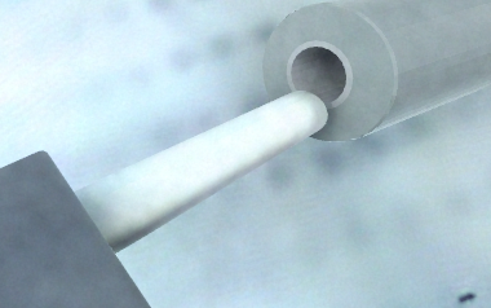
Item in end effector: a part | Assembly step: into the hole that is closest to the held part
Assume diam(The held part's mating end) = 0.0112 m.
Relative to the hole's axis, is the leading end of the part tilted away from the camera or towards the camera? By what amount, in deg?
away, 1°
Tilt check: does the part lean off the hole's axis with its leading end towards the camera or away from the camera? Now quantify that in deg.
away, 1°
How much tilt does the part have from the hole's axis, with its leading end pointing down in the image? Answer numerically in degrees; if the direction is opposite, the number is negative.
-7
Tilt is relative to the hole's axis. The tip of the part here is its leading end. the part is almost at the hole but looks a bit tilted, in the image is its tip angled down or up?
its tip is angled up.
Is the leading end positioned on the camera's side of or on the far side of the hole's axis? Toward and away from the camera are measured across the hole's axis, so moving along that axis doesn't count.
far side
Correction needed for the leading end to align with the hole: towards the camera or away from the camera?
towards
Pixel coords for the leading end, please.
(308, 109)
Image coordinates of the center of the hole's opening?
(316, 75)
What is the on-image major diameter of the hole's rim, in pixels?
60 px
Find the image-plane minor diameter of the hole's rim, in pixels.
53 px
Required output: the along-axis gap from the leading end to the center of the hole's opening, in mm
4.1 mm
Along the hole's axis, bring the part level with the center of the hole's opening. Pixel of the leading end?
(321, 104)
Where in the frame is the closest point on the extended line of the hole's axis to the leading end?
(303, 79)
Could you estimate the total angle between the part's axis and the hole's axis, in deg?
7°
